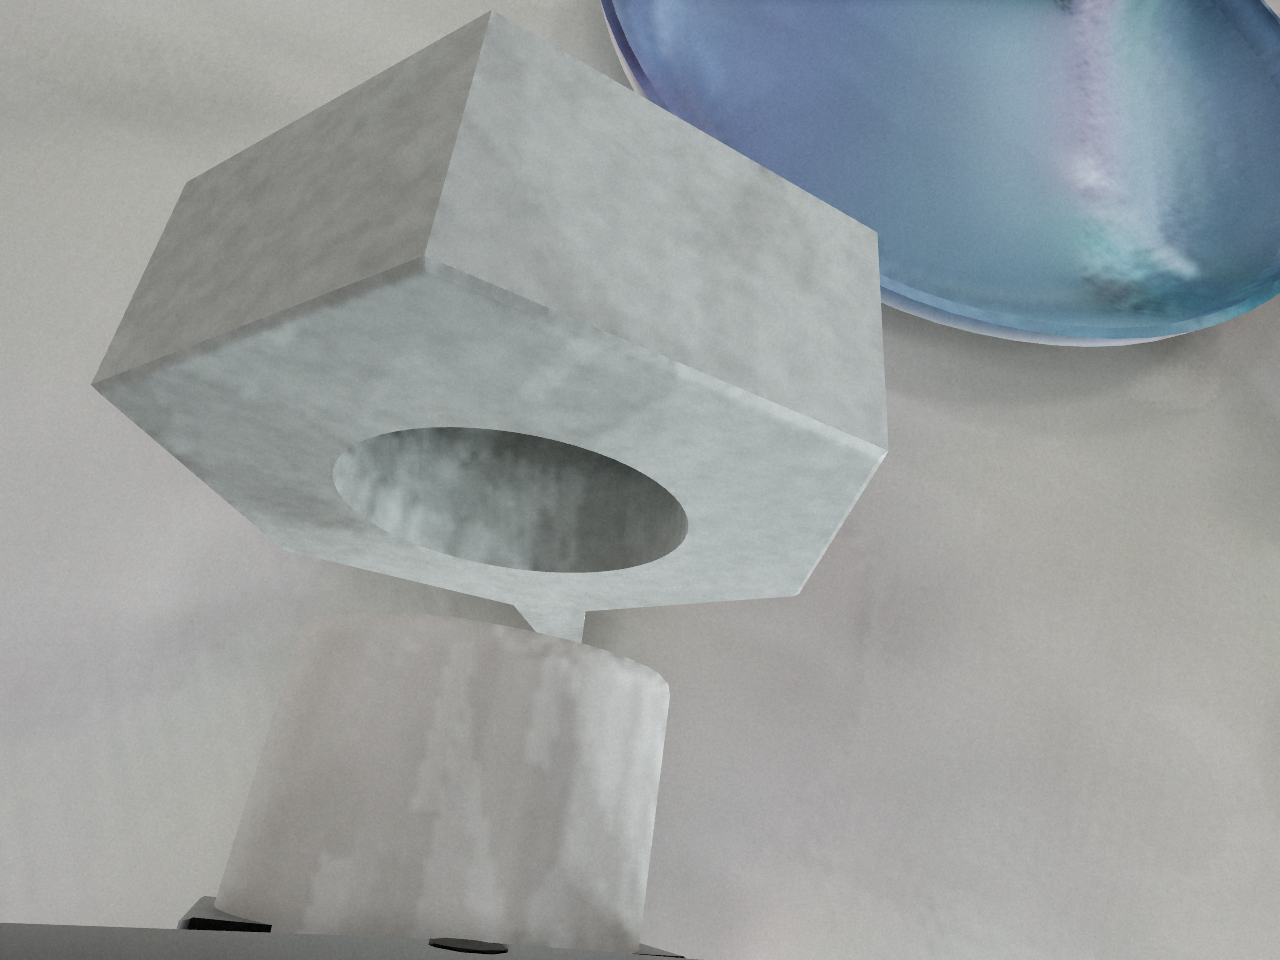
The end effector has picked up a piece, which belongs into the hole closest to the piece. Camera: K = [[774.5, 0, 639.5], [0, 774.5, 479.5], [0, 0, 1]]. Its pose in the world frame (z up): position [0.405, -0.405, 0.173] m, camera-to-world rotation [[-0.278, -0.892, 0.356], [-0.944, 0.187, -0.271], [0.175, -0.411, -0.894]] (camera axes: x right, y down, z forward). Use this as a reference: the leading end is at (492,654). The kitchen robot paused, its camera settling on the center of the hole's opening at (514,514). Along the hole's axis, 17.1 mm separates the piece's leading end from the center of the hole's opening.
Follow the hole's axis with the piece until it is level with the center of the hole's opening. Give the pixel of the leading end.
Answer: (517,514)
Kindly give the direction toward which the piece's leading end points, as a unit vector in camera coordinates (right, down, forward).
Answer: [0.14, -0.91, 0.38]
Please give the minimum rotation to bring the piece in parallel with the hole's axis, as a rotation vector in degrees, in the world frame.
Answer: [1, 3, 2]
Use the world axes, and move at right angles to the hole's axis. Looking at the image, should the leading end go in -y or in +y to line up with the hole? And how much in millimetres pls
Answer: +y, 0.3 mm
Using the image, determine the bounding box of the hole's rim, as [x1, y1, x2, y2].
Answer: [332, 427, 687, 572]
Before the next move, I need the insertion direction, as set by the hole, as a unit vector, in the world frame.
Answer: [0.93, -0.37, 0.00]
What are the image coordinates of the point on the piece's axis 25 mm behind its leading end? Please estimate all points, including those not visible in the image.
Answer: (439,903)
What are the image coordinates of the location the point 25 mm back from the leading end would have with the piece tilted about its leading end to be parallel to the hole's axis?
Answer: (448,906)
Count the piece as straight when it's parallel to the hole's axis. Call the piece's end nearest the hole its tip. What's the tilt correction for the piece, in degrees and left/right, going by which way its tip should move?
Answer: 2° left
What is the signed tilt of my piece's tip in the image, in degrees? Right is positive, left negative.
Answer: 2°
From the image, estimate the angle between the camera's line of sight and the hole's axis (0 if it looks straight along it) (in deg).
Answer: 68°
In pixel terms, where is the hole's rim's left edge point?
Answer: (334,484)
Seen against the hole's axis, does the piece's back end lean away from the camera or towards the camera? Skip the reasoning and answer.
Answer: away
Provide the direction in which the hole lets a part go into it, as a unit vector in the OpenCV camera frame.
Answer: [0.09, -0.90, 0.43]
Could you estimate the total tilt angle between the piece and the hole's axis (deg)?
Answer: 4°
